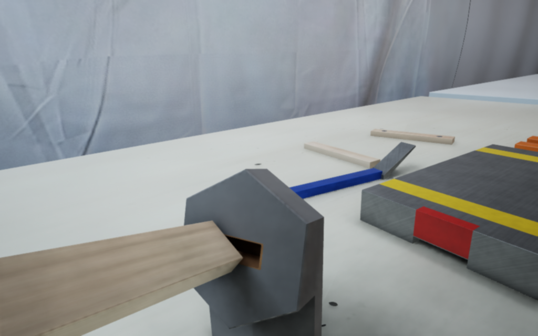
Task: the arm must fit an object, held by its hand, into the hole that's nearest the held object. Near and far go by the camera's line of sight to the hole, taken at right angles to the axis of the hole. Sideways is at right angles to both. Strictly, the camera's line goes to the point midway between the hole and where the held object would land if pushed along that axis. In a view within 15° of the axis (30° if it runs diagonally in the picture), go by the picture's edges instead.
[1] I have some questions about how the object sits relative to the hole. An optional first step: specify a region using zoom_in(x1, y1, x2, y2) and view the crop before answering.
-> zoom_in(30, 96, 270, 336)
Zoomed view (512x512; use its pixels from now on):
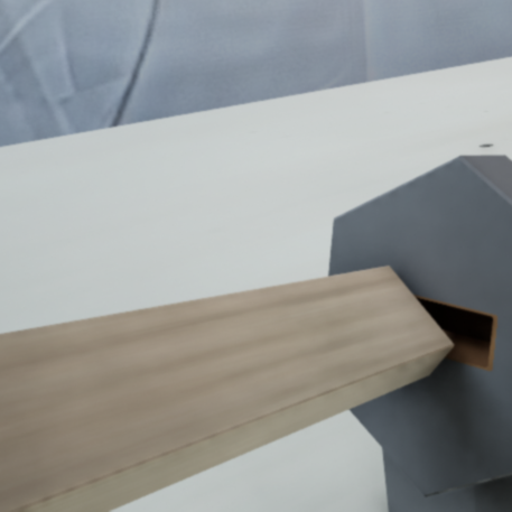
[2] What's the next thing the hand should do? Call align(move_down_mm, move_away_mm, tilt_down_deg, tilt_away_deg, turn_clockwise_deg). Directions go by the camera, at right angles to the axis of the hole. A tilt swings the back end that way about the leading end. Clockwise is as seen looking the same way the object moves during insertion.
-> align(3.2, -4.2, 2, 0, -35)
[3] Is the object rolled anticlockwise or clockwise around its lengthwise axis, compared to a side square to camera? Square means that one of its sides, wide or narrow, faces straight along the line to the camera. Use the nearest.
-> anticlockwise
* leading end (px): (409, 319)
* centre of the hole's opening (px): (440, 329)
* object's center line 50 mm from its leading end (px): (115, 406)
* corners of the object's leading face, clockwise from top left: (389, 264), (456, 344), (429, 376), (365, 295)
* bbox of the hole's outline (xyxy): [392, 292, 493, 368]
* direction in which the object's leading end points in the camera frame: [0.46, 0.03, 0.89]
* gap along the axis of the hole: 1.3 mm
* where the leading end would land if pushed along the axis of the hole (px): (414, 317)
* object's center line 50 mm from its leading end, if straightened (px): (117, 420)
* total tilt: 2°
